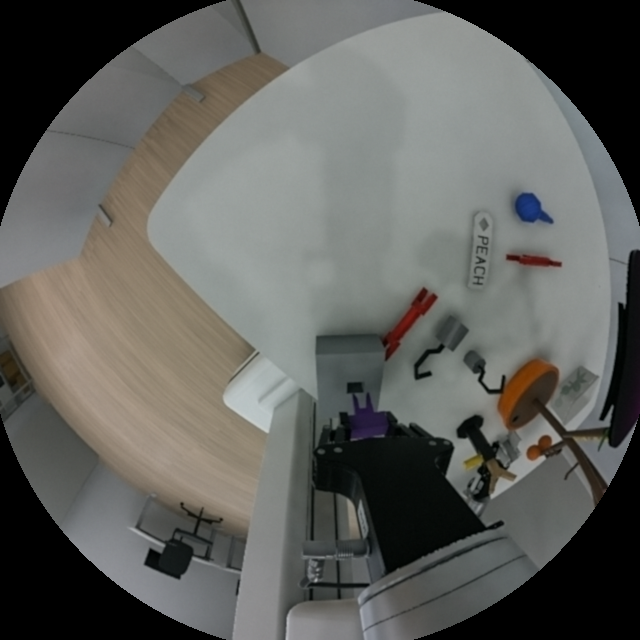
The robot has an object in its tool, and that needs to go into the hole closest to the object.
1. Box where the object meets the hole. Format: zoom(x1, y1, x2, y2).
zoom(310, 360, 410, 460)
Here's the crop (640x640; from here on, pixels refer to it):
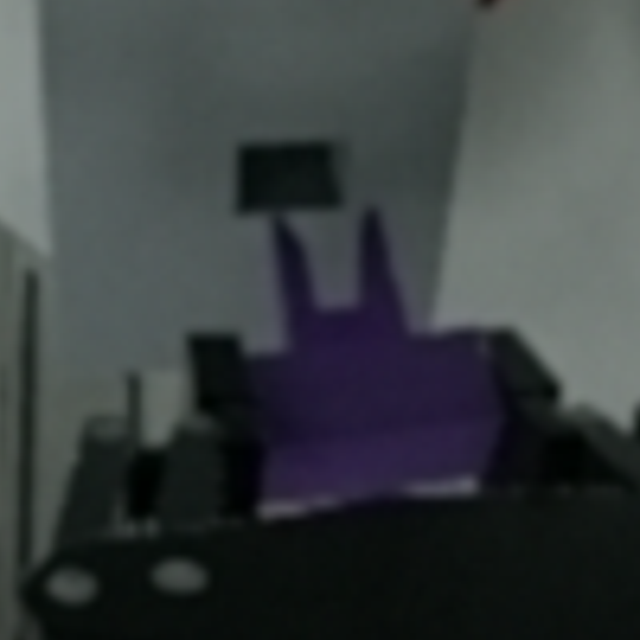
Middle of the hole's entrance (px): (291, 177)
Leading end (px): (325, 243)
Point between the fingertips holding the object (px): (350, 397)
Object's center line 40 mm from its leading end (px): (366, 443)
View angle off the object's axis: 42.9°
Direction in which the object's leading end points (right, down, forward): [0.00, -0.38, 0.93]
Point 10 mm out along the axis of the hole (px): (300, 220)
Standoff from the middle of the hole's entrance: 8.6 mm
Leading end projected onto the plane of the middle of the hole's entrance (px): (317, 206)

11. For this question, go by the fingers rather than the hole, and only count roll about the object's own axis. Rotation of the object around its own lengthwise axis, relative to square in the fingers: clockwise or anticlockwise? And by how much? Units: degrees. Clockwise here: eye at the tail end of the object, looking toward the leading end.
Anticlockwise, 9.3°

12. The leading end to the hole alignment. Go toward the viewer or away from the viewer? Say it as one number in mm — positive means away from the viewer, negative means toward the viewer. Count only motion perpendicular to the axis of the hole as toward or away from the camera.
-6.8

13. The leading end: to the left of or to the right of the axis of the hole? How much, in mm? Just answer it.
Right, 2.9 mm

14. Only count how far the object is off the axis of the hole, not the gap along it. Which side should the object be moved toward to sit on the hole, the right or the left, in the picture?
left
